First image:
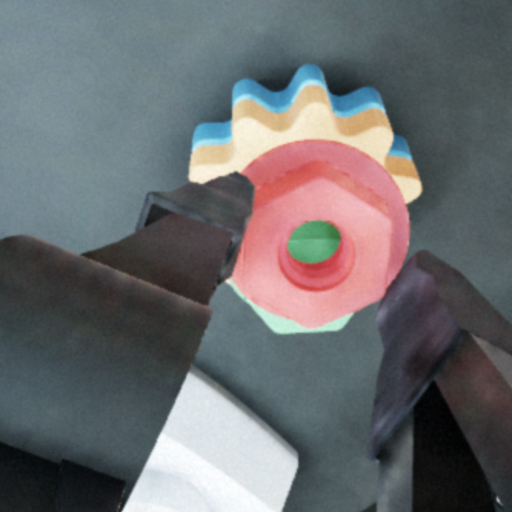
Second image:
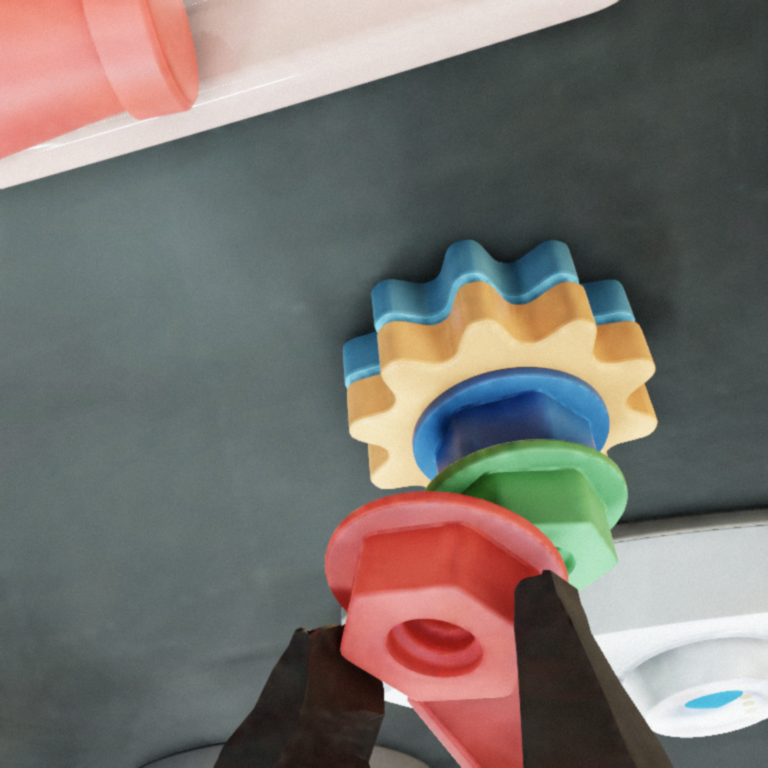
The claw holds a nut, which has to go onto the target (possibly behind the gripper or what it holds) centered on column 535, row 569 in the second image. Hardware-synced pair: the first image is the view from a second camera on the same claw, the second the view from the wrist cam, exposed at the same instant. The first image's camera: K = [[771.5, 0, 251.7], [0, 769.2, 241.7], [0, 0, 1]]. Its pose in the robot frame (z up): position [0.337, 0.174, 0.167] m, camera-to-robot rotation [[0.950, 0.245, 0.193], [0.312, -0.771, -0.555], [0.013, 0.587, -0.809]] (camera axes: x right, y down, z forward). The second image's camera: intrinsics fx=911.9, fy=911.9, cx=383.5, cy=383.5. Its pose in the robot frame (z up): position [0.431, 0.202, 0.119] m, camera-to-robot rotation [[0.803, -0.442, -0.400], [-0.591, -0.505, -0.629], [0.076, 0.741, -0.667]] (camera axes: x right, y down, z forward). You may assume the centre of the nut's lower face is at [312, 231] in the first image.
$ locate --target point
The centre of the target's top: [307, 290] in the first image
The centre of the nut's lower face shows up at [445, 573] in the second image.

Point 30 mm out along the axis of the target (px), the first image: [320, 403]
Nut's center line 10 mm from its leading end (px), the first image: [315, 250]
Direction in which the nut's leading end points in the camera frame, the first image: [0.02, -0.34, 0.94]
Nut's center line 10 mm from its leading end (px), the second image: [436, 632]
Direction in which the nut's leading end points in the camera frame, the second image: [0.17, -0.63, 0.75]
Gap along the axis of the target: 5.7 mm
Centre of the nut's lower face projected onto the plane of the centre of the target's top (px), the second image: [440, 539]
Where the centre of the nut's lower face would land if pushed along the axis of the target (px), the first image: [310, 214]
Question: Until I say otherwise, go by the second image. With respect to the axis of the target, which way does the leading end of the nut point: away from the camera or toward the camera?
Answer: Away
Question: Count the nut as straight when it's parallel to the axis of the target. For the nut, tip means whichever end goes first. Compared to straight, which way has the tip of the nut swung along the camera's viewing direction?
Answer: Away from the camera
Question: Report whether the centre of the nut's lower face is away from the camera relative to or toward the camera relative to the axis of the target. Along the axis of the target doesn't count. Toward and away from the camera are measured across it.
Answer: Toward
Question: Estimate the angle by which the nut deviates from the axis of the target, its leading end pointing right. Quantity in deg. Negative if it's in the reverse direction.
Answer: 13
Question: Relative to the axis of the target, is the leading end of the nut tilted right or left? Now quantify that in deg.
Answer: Right, 13°
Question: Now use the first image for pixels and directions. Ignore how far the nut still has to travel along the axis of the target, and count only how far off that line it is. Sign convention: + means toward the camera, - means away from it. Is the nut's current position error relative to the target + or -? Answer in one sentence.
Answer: The error is +.
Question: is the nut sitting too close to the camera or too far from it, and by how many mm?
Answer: too close to the camera, 18.4 mm
